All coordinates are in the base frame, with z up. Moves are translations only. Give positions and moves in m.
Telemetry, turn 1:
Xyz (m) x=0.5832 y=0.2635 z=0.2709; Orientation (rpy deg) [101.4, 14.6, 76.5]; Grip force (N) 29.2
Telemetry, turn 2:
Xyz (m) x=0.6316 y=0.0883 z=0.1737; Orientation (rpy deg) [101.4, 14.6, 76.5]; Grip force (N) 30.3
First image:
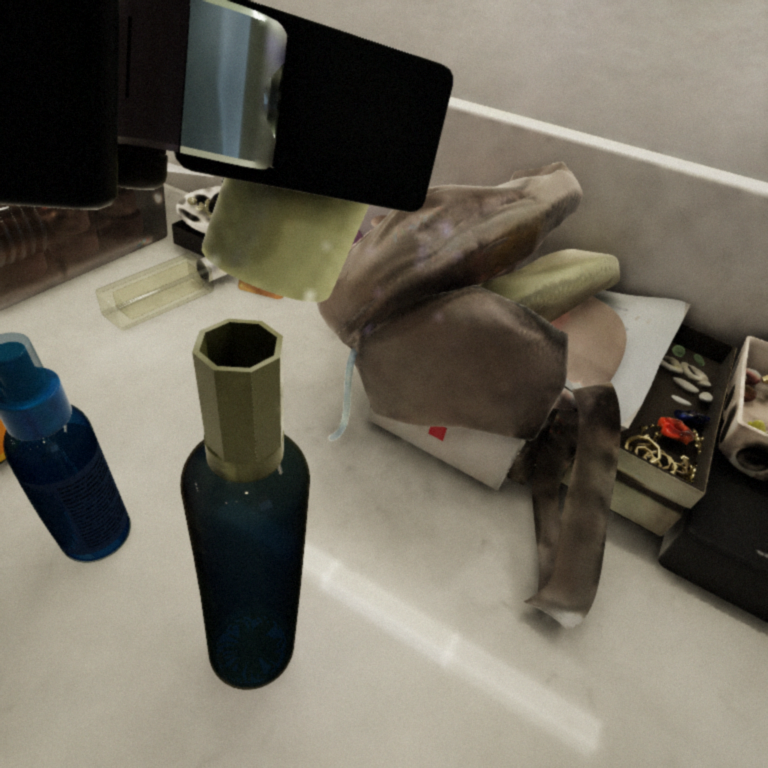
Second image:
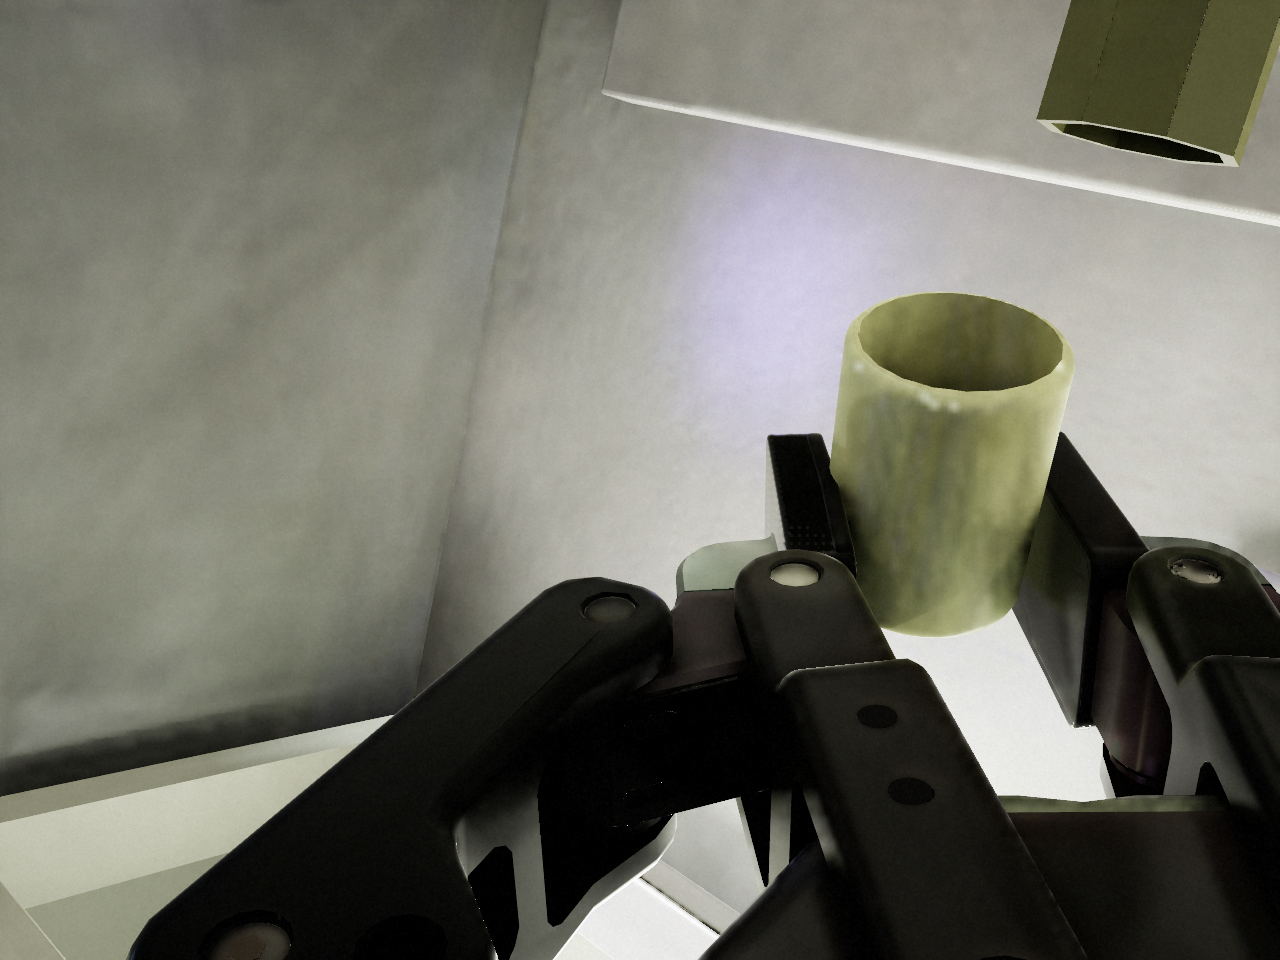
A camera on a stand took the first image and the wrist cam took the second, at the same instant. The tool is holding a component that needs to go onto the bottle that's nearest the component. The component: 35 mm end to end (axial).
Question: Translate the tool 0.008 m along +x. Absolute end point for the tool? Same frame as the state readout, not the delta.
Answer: x=0.6396 y=0.0883 z=0.1737
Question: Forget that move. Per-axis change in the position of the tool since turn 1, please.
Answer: x=0.0484 y=-0.1752 z=-0.0972
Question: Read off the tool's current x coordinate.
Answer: 0.6316
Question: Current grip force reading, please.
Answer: 30.3 N
